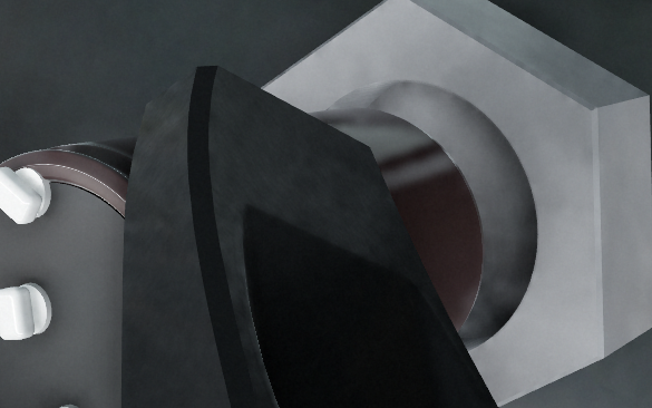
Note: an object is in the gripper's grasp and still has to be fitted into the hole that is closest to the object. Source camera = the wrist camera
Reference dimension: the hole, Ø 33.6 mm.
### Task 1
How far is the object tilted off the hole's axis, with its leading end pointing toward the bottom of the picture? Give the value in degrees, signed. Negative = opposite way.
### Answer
1
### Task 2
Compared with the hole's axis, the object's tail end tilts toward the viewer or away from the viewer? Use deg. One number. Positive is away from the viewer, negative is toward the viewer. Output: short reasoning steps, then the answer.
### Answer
Leading end at x=367, y=238
50 mm back along its center line: x=53, y=329
If it were straight, that would be at x=45, y=343
The difference has a component of 11.6 px toward the viewer
At about 8.93 px/mm, that's 11.6 / 8.93 = 1.3 mm
Its tail end leans asin(1.3 / 50) = 1° that way, so its leading end points away from the viewer
Final answer: -1
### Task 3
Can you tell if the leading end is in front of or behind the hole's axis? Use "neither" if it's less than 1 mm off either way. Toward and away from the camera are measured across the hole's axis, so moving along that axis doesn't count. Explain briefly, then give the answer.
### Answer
Leading end at x=367, y=238, hole at x=405, y=219
Gap along the axis ≈ 15.8 mm
Pushed straight in, it lands at x=436, y=215
Its miss has a component of 30.4 px toward the viewer
Scale that way ≈ 7.34 px/mm
Offset = 30.4 / 7.34 = 4.1 mm
Final answer: In front
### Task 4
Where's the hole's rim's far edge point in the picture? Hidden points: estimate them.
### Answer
x=296, y=255
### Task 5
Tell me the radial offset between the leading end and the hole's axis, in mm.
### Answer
4.2
